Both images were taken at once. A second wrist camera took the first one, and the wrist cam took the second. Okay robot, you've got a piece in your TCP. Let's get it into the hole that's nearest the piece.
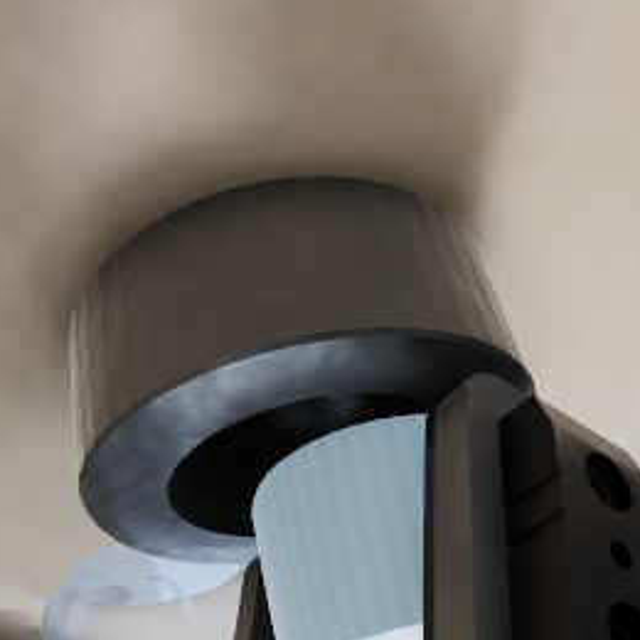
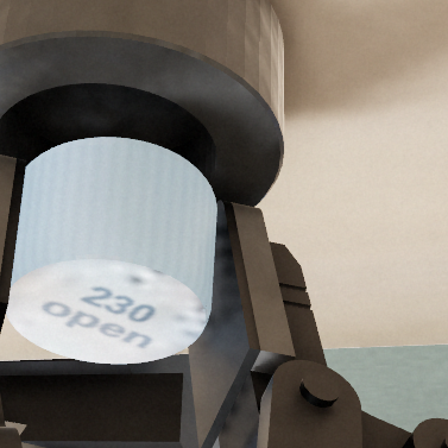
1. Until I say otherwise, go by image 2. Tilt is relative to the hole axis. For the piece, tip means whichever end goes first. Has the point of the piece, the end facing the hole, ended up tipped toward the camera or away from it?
Away from it
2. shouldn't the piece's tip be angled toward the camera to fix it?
yes
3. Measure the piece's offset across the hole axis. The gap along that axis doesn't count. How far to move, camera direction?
8.2 mm toward the camera.
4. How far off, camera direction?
8.2 mm too far from the camera.
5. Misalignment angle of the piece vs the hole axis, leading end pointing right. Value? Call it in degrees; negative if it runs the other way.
-1
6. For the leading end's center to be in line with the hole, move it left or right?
Left
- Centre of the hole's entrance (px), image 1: [315, 475]
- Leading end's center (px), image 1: [388, 486]
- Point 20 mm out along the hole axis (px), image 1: [355, 631]
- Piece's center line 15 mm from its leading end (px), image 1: [415, 600]
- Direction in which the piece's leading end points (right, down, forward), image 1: [-0.23, -0.82, 0.52]
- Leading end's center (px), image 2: [114, 201]
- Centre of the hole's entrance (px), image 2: [103, 157]
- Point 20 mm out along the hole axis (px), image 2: [92, 263]
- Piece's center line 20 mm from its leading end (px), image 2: [105, 303]
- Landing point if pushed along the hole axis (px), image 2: [116, 186]
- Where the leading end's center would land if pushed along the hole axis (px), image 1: [382, 465]
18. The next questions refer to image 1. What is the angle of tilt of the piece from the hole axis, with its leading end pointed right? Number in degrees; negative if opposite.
+3
